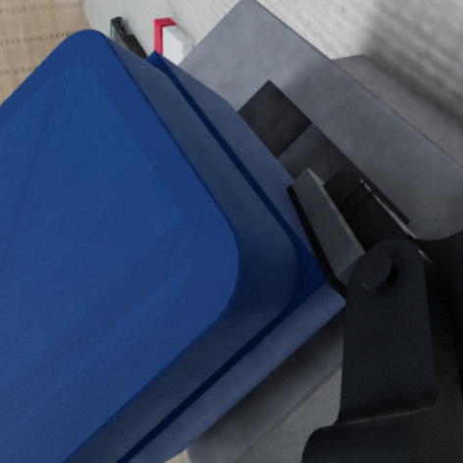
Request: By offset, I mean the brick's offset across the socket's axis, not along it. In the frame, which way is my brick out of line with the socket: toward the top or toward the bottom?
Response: bottom

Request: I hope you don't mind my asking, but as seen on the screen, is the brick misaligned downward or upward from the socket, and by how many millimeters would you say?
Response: Downward, 14.1 mm

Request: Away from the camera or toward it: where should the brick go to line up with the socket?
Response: Toward it

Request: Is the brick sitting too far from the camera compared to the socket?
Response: Yes

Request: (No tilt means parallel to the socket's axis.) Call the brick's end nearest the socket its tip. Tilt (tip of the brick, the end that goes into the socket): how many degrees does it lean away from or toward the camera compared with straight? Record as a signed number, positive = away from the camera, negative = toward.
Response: 9.5°

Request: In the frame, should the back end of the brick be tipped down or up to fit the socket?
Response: up

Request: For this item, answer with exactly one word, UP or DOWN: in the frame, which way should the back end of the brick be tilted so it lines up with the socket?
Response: UP
